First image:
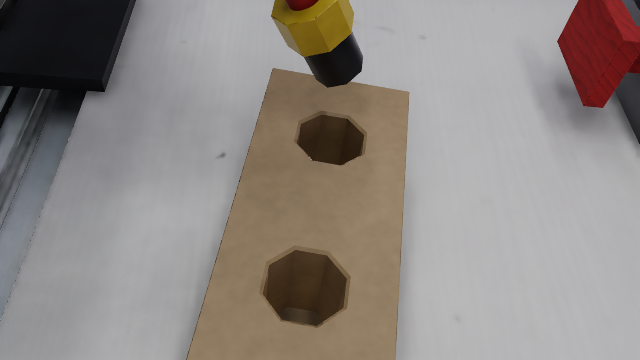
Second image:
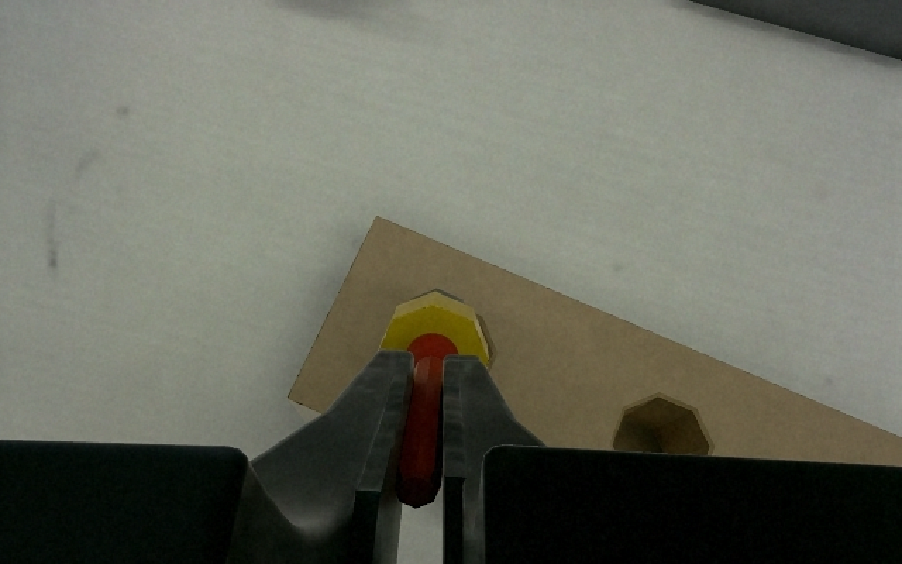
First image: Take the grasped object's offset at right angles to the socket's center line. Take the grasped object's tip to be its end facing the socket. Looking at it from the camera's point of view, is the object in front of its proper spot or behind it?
behind
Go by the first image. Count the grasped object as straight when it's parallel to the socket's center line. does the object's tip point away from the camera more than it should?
yes
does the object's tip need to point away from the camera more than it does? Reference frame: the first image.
no
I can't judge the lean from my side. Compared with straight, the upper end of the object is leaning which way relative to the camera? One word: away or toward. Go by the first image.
toward
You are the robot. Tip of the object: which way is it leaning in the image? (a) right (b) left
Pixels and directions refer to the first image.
a
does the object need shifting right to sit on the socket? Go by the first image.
yes
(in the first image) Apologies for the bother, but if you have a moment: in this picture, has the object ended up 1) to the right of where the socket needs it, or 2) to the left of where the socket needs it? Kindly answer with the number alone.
2
